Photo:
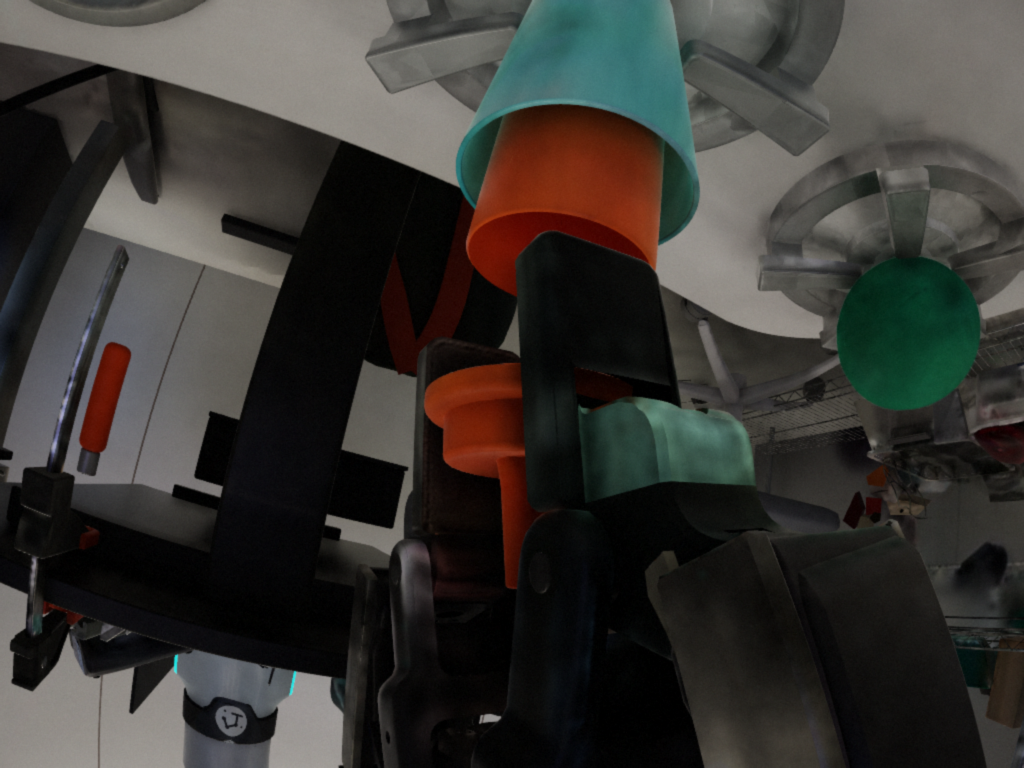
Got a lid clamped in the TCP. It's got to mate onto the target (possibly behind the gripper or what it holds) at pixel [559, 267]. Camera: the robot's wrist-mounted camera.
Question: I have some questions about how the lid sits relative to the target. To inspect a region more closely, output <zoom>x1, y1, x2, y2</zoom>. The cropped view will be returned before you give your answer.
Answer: <zoom>230, 50, 800, 620</zoom>
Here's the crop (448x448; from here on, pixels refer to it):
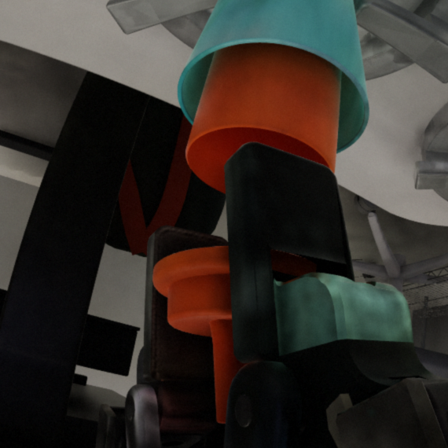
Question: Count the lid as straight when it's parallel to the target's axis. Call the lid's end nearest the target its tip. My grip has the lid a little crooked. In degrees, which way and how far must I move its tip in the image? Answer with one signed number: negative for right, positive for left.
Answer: -8°
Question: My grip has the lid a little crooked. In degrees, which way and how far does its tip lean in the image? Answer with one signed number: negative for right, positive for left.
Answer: 8°
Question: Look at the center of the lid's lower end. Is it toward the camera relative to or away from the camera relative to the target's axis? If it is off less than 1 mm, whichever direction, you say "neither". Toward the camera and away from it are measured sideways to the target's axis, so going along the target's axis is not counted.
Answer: neither
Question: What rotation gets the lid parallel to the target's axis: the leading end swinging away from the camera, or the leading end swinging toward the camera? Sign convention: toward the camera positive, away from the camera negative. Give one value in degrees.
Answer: 2
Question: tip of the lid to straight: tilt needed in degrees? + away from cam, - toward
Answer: -2°
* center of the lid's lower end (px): (238, 277)
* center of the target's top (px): (258, 171)
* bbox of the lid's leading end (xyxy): [153, 245, 324, 298]
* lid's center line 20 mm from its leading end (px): (234, 373)
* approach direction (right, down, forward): [0.18, -0.94, 0.29]
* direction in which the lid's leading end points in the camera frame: [0.05, -0.94, 0.33]
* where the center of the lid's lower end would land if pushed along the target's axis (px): (257, 170)
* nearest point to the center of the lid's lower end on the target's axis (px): (240, 277)
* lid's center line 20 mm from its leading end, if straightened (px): (221, 372)
